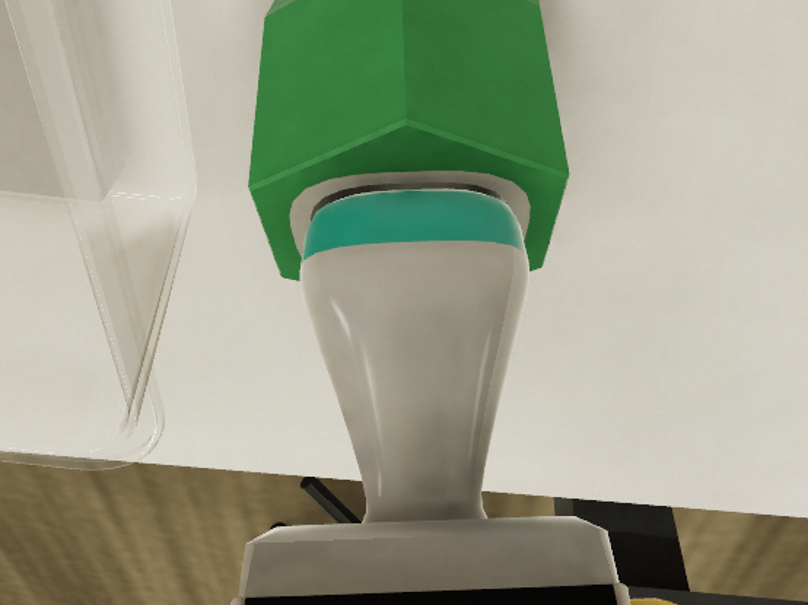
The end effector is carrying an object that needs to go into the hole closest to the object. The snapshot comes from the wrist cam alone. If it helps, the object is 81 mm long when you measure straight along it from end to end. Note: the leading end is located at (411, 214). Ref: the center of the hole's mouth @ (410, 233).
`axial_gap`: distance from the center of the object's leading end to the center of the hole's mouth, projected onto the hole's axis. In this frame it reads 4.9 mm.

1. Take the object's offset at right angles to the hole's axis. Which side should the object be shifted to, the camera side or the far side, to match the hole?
The far side, 12.4 mm.

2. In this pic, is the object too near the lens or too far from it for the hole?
Too near

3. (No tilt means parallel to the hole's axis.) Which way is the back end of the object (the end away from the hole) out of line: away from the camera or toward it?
Away from the camera

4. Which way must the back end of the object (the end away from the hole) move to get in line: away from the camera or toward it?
Toward it
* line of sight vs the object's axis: 64°

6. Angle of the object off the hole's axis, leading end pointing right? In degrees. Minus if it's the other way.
0
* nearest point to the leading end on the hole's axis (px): (411, 262)
